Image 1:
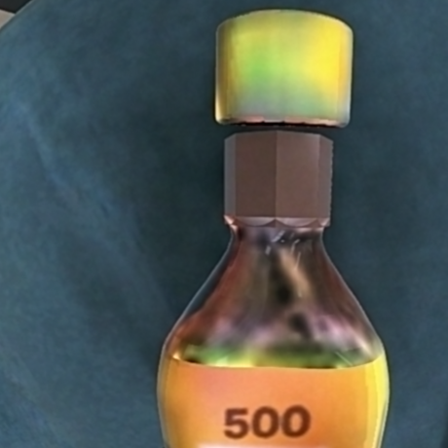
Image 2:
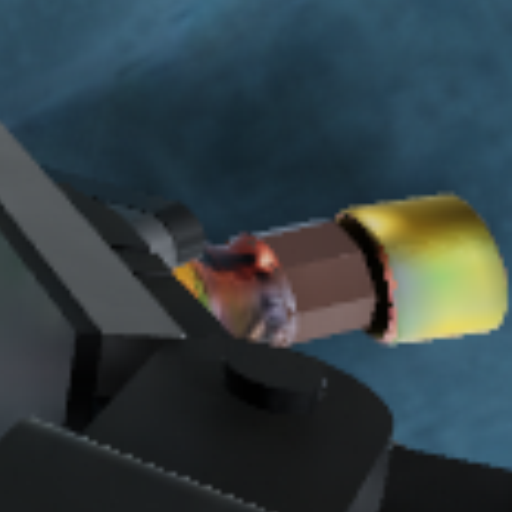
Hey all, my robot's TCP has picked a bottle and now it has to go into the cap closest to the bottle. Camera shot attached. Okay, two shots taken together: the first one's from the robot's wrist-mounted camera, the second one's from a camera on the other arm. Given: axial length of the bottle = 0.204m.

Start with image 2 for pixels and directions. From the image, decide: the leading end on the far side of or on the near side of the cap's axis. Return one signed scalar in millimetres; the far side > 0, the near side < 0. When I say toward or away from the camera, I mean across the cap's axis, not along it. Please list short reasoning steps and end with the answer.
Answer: Image 2: leading end at (340, 272), cap at (360, 276)
Image 1: leading end at (278, 138), cap at (282, 123)
Let g be the gap along the axis, d the offset away from image 2's camera, and s the offset downward in image 2
s ≈ -1.6 mm
In image 2 it looks 4.2 mm out along the axis: 0.93 g + 0.37 d = 4.2
In image 1 it looks -0.9 mm across the axis (right is positive): 0.48 d + 0.87 s = -0.9
Solving: g = 4.1 mm, d = 1.0 mm
Final answer: 1.0

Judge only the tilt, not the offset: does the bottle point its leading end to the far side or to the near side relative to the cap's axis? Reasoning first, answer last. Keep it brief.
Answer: If it were straight, the bottle would be seen about 69° from end-on
It's seen about 62° from end-on
Its back end leans 69 - 62 = 7° to the near side, so its leading end points to the far side
Final answer: Far side

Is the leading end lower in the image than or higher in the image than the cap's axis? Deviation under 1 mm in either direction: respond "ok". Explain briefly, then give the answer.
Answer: Leading end at (340, 272), cap at (360, 276)
Gap along the axis ≈ 4.0 mm
Pushed straight in, it lands at (356, 270)
Its miss has a component of 7.1 px toward the top of the picture
Scale that way ≈ 4.31 px/mm
Offset = 7.1 / 4.31 = 1.6 mm
Final answer: Higher
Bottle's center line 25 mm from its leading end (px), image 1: (276, 230)
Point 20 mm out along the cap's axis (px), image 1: (280, 198)
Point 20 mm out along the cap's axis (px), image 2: (278, 288)
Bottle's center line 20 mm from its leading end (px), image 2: (264, 289)
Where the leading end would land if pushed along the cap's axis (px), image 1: (278, 124)

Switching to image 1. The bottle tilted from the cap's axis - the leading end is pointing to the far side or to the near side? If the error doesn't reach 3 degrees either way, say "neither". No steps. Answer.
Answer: Far side
